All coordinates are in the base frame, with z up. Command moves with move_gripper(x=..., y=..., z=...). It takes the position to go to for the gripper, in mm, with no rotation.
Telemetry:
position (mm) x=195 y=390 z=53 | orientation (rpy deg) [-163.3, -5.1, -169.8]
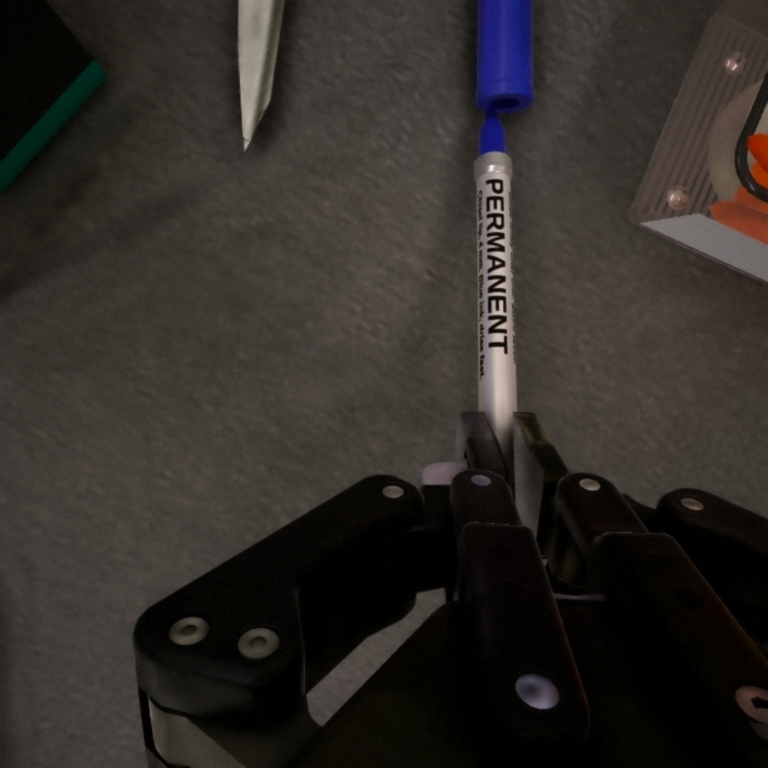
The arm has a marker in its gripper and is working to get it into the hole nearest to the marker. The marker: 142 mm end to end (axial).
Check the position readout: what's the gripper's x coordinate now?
195 mm
